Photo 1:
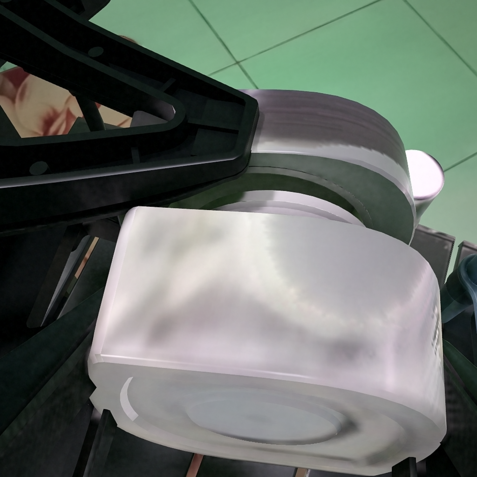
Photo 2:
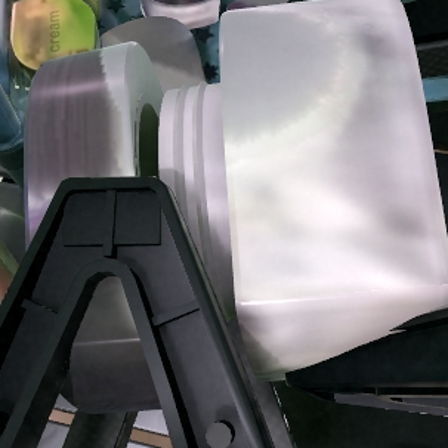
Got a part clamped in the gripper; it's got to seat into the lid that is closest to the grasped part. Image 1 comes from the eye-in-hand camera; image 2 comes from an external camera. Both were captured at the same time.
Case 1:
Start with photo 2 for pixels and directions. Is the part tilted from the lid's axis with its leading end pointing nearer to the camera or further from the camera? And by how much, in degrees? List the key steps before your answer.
If it were straight, the part would be seen about 83° from end-on
It's seen about 81° from end-on
Its tail end leans 83 - 81 = 2° nearer to the camera, so its leading end points further from the camera
So: 2 degrees further

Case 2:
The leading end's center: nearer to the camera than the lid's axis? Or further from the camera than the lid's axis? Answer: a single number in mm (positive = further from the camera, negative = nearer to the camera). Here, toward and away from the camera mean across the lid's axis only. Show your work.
Photo 2: leading end at x=183, y=204, lid at x=168, y=223
Photo 1: leading end at x=277, y=251, lid at x=262, y=238
Let g be the gap along the axis, d the offset away from photo 2's camera, and s the offset downward in photo 2
s ≈ -2.7 mm
In photo 2 it looks 2.8 mm out along the axis: 0.99 g + 0.14 d = 2.8
In photo 1 it looks 2.2 mm out along the axis: 0.84 g + 0.51 d + 0.19 s = 2.2
Solving: g = 2.7 mm, d = 0.9 mm
So: 0.9

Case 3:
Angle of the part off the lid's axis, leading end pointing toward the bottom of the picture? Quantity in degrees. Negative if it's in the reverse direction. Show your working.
Leading end at x=183, y=204
30 mm back along its center line: x=385, y=184
If it were straight, that would be at x=383, y=176
The difference has a component of 9.1 px toward the bottom of the picture
At about 6.81 px/mm, that's 9.1 / 6.81 = 1.3 mm
Its tail end leans asin(1.3 / 30) = 2° that way, so its leading end points toward the top of the picture
So: -2
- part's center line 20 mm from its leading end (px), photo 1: x=266, y=351
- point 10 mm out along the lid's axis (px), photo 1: x=259, y=284
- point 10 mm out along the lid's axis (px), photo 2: x=232, y=215
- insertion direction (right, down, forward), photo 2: [-0.97, 0.14, 0.19]
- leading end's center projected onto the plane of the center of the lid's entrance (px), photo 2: x=166, y=206
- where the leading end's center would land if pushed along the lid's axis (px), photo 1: x=277, y=239
